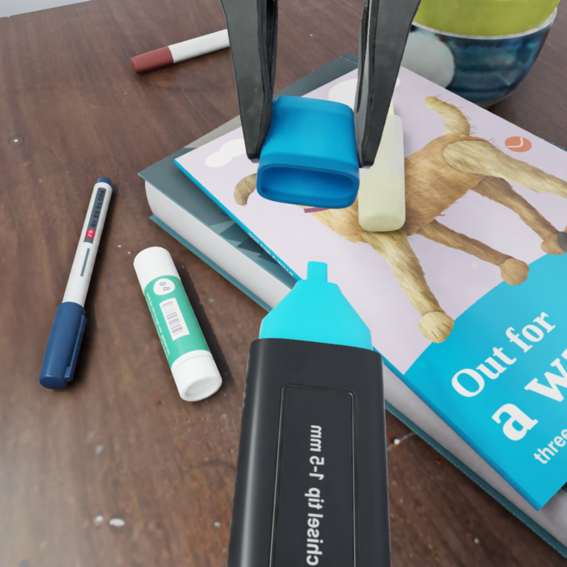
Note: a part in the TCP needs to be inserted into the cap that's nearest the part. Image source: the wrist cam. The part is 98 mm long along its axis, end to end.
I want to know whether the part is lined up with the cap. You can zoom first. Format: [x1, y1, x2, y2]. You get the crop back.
[180, 140, 500, 460]
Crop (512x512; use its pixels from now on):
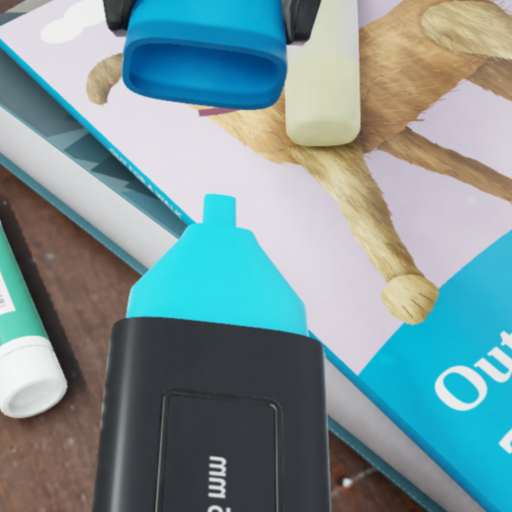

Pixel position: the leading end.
(219, 195)

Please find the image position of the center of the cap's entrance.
(203, 74)

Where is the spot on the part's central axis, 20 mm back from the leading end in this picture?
(216, 313)

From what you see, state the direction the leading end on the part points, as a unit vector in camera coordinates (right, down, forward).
[0.06, -0.80, 0.59]

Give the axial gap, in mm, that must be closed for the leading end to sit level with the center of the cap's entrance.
25 mm

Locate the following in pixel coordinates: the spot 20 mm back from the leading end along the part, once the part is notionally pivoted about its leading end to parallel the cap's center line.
(215, 310)

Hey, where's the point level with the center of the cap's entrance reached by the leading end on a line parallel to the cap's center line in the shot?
(224, 77)

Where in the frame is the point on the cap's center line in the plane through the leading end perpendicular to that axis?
(196, 191)

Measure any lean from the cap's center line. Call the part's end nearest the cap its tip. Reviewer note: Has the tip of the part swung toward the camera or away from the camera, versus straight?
The tip has swung 2° toward the camera.

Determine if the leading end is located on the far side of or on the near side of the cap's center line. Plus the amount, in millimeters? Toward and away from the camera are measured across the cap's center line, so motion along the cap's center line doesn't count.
0 mm

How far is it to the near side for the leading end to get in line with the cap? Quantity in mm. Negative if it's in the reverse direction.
0
